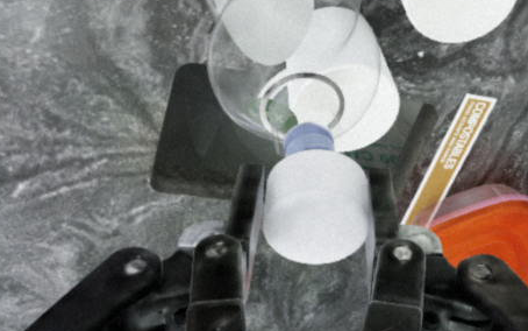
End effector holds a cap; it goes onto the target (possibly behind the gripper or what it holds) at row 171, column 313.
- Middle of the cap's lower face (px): (317, 186)
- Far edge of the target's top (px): (316, 193)
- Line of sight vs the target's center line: 44.6 degrees
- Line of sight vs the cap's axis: 46.1 degrees
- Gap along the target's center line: 9.0 mm
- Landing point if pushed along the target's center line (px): (314, 166)
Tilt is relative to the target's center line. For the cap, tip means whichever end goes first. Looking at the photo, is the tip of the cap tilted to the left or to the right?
To the right.
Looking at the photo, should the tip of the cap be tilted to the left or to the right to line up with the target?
To the left.
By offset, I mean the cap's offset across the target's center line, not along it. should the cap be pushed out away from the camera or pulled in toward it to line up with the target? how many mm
pushed out away from the camera, 2.3 mm
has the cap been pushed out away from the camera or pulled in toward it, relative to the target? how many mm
pulled in toward the camera, 2.3 mm
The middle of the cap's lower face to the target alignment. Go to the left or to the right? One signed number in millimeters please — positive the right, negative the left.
-0.6
